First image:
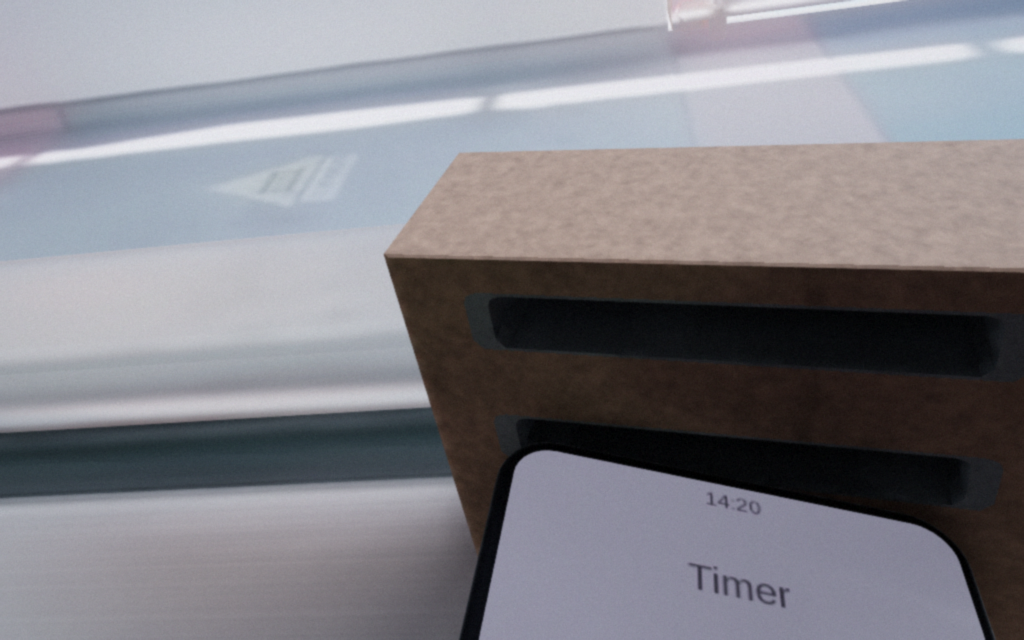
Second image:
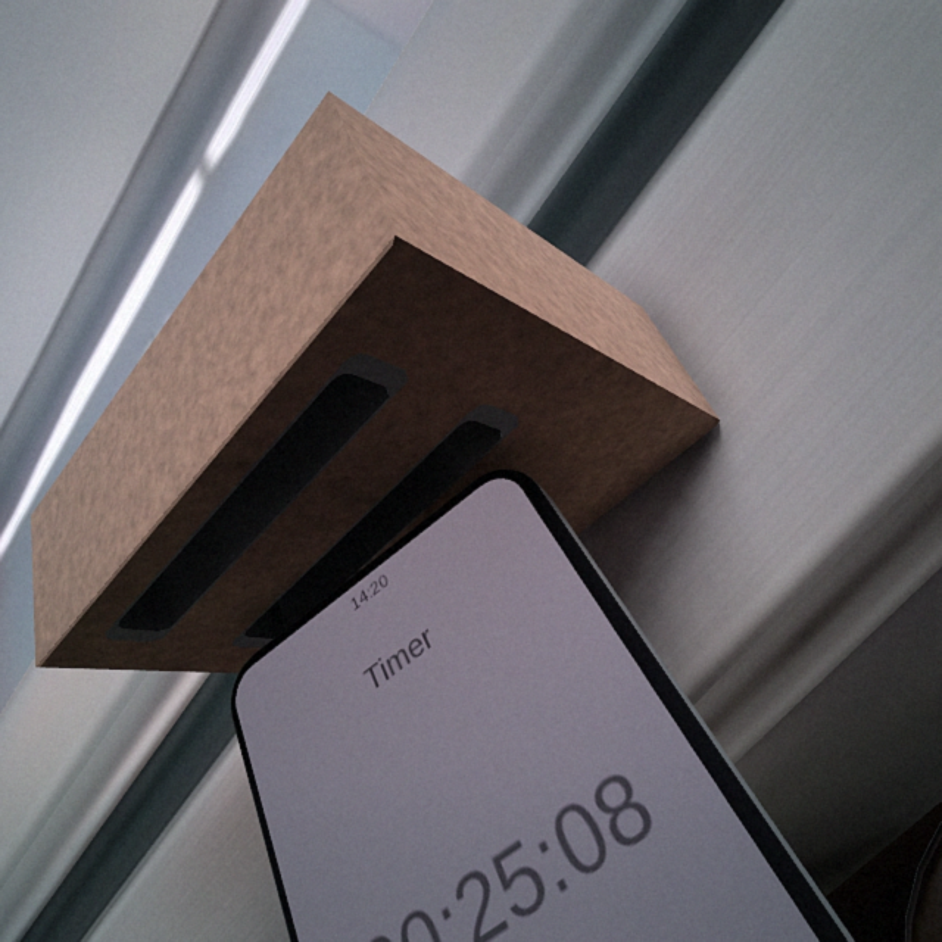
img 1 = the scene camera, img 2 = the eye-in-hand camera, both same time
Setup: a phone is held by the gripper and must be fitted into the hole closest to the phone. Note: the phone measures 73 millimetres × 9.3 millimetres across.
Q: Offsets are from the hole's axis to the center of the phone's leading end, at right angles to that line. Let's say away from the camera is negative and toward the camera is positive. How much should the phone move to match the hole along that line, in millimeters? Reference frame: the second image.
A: -1 mm

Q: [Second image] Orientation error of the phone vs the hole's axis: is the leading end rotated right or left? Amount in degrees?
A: left, 5 degrees

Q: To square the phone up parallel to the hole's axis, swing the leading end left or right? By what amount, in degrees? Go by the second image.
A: right, 5 degrees

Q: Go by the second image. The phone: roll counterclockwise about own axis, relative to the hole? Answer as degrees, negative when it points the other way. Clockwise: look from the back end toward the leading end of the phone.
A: -17

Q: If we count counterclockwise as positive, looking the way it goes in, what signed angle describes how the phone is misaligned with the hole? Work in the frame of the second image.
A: -17°

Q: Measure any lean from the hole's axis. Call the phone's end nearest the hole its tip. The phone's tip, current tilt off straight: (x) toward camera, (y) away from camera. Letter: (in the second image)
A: y

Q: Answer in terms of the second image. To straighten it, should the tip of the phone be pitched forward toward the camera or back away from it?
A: The tip should be pitched forward toward the camera.

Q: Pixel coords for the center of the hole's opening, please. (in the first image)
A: [723, 458]

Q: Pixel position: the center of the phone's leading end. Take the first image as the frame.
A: [722, 492]

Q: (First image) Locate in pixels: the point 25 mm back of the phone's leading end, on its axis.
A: [730, 629]

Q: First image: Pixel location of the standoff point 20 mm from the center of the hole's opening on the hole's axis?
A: [710, 554]

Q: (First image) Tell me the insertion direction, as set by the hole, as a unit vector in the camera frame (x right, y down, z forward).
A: [0.29, -0.61, 0.74]

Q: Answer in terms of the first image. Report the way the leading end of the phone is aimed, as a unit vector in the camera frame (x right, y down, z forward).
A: [0.16, -0.60, 0.78]

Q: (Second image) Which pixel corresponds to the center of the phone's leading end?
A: [372, 574]

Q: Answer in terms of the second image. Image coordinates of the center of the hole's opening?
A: [362, 543]

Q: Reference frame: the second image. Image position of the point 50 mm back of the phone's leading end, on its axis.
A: [482, 820]

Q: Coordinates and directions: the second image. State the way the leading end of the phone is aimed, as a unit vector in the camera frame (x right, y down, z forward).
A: [-0.41, -0.67, 0.61]

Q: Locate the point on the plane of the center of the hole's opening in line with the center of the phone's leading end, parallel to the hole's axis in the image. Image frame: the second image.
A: [362, 541]

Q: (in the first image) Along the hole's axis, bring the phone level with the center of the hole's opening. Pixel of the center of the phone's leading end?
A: [726, 456]

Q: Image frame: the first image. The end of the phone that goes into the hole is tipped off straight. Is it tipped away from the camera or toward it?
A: away

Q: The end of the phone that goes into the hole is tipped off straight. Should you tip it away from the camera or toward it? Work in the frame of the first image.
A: toward
